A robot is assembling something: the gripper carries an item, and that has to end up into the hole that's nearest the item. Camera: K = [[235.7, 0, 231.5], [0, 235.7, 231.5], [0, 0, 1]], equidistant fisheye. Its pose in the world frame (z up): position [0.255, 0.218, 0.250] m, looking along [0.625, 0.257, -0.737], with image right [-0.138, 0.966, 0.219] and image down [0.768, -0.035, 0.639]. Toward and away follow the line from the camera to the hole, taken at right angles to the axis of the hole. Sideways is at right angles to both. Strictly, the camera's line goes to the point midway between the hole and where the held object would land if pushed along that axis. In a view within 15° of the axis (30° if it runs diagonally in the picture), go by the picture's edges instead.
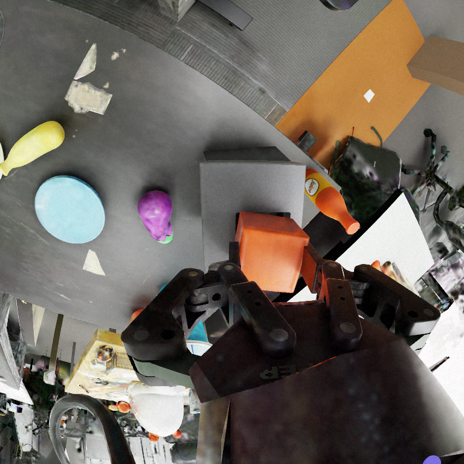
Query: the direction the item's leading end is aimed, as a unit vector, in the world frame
[0.32, 0.24, -0.92]

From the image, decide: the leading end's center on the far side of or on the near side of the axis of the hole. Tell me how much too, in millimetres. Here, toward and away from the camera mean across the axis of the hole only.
0 mm

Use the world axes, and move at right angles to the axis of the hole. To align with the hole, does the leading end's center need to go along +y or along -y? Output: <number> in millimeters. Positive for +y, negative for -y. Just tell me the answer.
+1

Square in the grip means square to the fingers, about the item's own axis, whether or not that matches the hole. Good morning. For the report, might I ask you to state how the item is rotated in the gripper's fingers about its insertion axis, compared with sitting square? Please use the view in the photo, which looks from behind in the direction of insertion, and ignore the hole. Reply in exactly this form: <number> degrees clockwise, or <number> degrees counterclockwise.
9 degrees clockwise

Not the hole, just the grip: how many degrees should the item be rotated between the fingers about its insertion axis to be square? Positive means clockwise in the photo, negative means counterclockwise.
-9°

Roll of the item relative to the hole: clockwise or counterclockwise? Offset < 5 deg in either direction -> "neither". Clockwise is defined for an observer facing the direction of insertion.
clockwise

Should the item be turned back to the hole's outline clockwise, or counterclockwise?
counterclockwise

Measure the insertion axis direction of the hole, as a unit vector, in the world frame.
[0.33, 0.25, -0.91]

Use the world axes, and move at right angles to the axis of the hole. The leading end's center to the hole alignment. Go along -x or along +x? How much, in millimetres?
0 mm

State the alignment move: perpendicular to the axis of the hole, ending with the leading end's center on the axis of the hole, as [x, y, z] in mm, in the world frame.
[-0.4, 0.5, 0.0]
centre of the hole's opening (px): (262, 238)
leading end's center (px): (262, 239)
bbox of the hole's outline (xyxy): [235, 212, 290, 262]
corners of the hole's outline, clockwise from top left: (235, 212), (290, 212), (286, 261), (235, 262)
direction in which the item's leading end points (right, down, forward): [-0.01, -0.35, 0.94]
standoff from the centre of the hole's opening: 2 mm
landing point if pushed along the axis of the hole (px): (261, 238)
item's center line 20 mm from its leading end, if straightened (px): (265, 248)
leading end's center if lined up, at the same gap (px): (262, 238)
